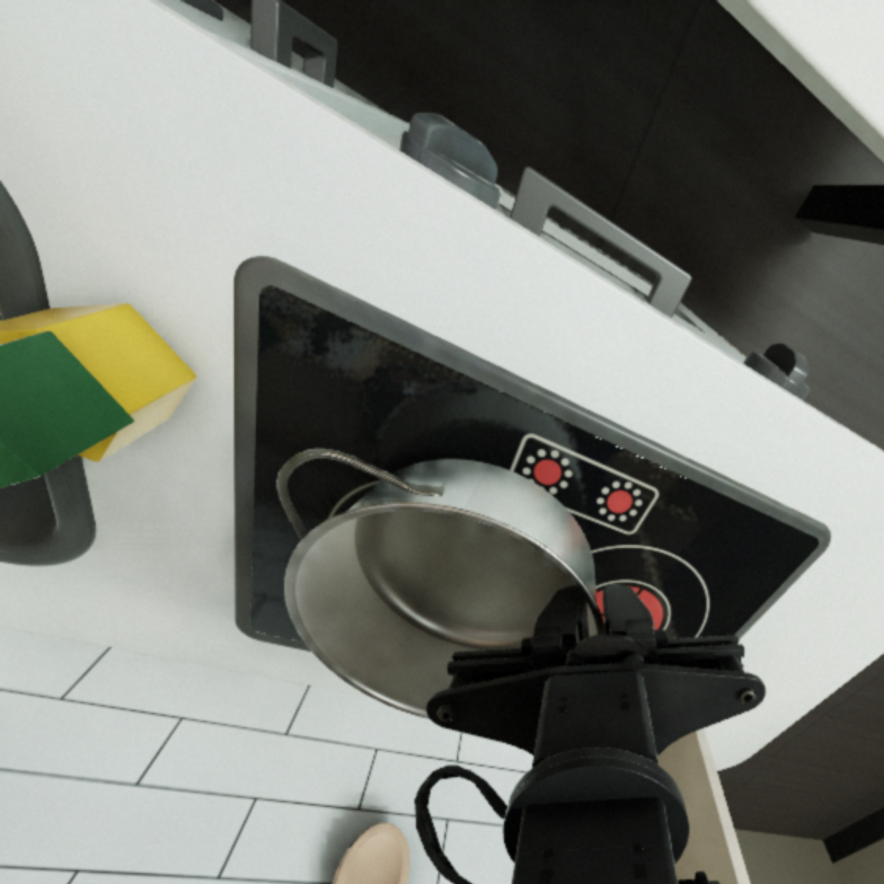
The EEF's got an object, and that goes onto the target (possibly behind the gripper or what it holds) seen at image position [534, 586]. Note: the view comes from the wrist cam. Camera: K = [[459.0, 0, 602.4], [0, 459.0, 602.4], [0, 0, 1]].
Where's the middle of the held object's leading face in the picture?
(481, 560)

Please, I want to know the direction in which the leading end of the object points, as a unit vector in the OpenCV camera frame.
[0.03, -0.67, 0.74]

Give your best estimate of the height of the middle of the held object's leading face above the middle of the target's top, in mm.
14 mm

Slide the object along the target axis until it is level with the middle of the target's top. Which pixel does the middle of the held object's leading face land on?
(484, 544)

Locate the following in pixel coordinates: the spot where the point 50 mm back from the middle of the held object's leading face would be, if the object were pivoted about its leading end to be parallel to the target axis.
(468, 637)

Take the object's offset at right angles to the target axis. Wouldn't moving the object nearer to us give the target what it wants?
No

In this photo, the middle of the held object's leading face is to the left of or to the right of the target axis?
left

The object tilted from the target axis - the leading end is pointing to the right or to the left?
right

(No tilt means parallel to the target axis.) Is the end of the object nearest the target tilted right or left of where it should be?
right
